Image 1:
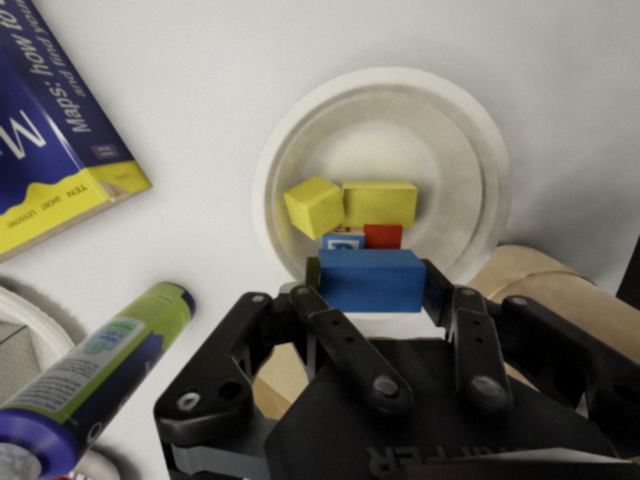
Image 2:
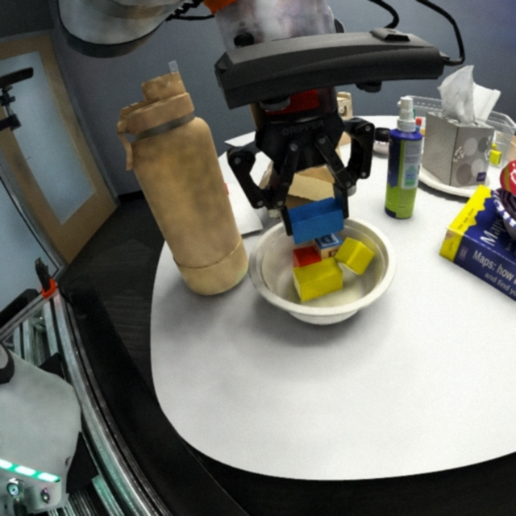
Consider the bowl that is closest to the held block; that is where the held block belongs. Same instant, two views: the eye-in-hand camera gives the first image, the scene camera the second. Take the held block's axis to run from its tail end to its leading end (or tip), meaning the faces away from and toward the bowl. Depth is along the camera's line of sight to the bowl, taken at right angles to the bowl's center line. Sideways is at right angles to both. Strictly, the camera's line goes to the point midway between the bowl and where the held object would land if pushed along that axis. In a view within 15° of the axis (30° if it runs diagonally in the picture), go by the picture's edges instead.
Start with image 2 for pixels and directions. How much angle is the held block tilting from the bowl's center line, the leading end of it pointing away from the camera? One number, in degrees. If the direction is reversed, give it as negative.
+3
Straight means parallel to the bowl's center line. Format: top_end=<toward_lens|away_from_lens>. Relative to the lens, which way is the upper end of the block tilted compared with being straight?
top_end=toward_lens
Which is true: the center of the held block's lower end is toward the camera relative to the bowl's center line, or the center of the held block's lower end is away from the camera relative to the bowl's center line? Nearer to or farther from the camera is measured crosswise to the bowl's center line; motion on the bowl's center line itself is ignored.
away
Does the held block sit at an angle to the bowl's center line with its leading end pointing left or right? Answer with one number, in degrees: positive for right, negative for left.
+2
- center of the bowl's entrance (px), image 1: (377, 213)
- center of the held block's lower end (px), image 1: (363, 269)
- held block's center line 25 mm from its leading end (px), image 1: (370, 287)
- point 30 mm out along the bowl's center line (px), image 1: (385, 228)
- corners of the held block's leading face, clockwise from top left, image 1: (318, 248), (411, 248), (406, 288), (318, 288)
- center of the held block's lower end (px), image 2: (315, 230)
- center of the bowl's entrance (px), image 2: (322, 253)
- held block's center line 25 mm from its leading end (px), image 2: (313, 212)
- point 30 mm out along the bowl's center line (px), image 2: (321, 229)
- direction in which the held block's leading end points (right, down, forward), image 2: [0.23, 0.70, 0.68]
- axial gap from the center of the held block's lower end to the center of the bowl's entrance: 3.1 mm
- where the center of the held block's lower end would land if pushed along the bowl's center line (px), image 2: (315, 232)
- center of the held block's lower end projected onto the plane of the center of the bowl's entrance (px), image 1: (362, 267)
